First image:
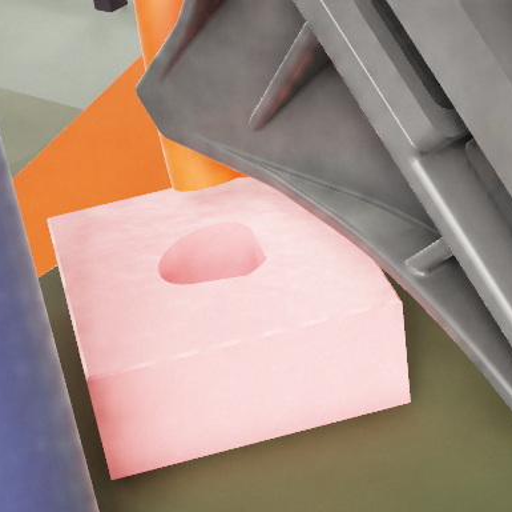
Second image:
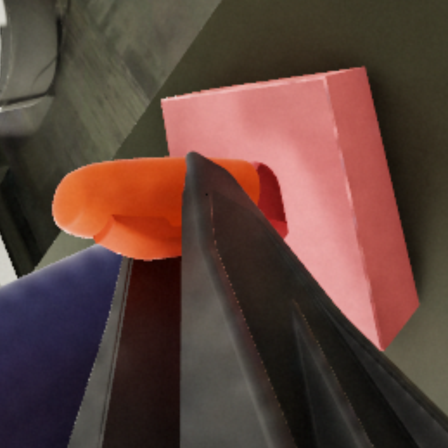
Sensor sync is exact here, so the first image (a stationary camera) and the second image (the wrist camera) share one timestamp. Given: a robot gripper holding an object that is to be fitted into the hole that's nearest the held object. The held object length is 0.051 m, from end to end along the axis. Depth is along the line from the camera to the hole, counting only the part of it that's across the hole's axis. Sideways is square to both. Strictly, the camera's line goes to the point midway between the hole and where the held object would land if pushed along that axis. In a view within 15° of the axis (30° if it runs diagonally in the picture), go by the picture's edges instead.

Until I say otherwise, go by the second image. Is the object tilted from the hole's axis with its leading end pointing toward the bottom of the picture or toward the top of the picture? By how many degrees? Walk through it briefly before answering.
Leading end at [232, 201]
50 mm back along its center line: [70, 203]
If it were straight, that would be at [74, 277]
The difference has a component of 69.1 px toward the top of the picture
At about 5.43 px/mm, that's 69.1 / 5.43 = 12.7 mm
Its back end leans asin(12.7 / 50) = 15° that way, so its leading end points toward the bottom of the picture
=> down, 15°

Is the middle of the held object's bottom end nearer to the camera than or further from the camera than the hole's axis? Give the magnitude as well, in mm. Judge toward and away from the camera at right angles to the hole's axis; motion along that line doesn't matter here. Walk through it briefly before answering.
The second image: leading end at [232, 201], hole at [253, 202]
The first image: leading end at [220, 174], hole at [211, 253]
Let g be the gap along the axis, d the offset away from the second image's camera, and s the offset downward in the second image
s ≈ -2.6 mm
In the second image it looks 4.7 mm out along the axis: 0.65 g + 0.76 d + 0.01 s = 4.7
In the first image it looks 16.0 mm out along the axis: 0.85 g - 0.24 d - 0.46 s = 16.0
Solving: g = 15.4 mm, d = -7.0 mm
=> nearer, 7.0 mm
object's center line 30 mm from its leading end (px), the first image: [188, 33]
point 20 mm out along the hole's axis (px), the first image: [196, 171]
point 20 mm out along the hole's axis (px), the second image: [209, 225]
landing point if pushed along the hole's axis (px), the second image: [265, 185]
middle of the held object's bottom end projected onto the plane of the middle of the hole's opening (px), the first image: [230, 236]

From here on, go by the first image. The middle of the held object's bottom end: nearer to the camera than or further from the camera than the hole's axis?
further

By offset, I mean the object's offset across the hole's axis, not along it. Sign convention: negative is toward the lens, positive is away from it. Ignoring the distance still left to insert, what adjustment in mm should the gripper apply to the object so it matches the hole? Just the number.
-5.5
